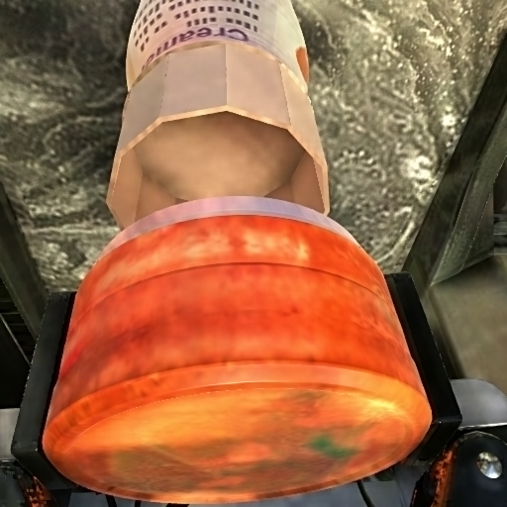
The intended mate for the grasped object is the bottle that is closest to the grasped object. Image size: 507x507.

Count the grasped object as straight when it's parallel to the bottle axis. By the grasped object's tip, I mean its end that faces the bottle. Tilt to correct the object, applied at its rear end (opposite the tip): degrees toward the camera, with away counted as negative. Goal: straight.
3°

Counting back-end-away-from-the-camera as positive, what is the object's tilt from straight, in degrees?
3 degrees

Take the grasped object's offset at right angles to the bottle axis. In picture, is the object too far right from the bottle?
Yes

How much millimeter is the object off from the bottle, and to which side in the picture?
2.9 mm to the right

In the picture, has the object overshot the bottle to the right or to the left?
It has overshot to the right.

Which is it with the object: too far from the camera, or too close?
Too close to the camera, 0.6 mm.
